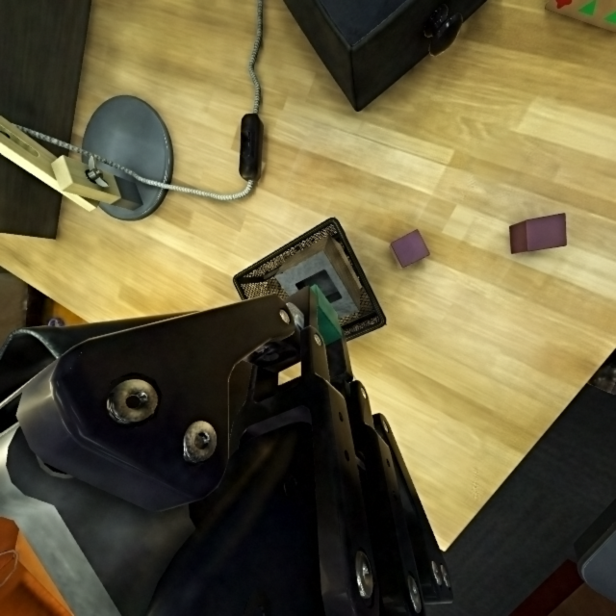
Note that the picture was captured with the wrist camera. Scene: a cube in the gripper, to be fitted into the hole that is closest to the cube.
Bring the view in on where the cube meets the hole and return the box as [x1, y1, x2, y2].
[250, 220, 390, 360]
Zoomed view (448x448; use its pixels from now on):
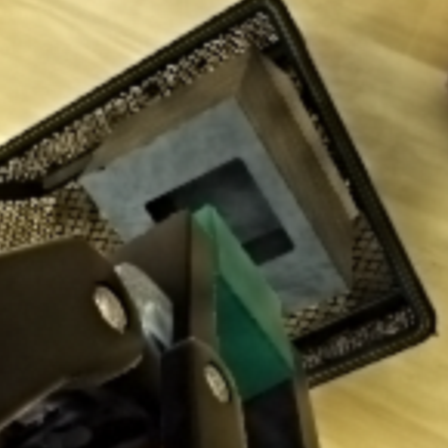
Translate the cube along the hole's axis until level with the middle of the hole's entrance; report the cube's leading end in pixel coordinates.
[217, 198]
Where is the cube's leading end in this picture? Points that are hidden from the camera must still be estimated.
[190, 283]
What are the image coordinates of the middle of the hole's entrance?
[219, 226]
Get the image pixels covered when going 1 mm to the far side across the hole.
3.6
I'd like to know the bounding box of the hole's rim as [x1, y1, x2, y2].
[142, 155, 297, 289]
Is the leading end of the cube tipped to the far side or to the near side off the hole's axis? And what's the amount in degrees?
far side, 5°
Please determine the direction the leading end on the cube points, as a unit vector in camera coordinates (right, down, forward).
[-0.03, -0.52, 0.85]
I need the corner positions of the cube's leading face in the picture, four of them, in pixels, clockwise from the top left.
[99, 269], [210, 201], [279, 297], [173, 356]
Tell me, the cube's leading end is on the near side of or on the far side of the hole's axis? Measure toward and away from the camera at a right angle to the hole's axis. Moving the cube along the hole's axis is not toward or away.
near side
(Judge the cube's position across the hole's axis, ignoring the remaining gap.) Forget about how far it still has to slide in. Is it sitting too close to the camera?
Yes
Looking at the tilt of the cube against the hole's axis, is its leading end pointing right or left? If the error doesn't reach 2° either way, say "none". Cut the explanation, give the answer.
left
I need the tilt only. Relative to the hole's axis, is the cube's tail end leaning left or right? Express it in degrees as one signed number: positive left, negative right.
-11
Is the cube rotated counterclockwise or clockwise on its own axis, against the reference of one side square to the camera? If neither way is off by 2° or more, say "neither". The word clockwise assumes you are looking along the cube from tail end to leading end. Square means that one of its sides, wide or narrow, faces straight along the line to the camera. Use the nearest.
counterclockwise
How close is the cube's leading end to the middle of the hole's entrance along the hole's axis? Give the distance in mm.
36 mm
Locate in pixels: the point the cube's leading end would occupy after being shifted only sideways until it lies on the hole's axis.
[194, 315]
